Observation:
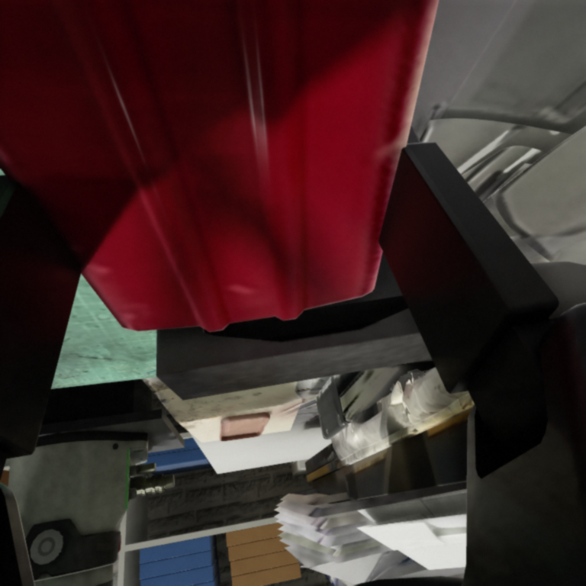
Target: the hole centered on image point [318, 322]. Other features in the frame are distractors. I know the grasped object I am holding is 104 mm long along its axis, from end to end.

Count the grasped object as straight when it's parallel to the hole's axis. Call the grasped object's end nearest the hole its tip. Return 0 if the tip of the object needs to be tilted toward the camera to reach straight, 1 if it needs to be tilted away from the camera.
1
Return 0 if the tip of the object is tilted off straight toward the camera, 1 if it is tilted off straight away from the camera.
0
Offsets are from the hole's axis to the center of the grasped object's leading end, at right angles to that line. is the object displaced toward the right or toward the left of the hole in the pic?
toward the left
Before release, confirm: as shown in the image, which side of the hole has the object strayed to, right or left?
Left
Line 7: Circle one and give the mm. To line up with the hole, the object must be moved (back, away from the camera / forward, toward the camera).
Back, away from the camera, 2.9 mm
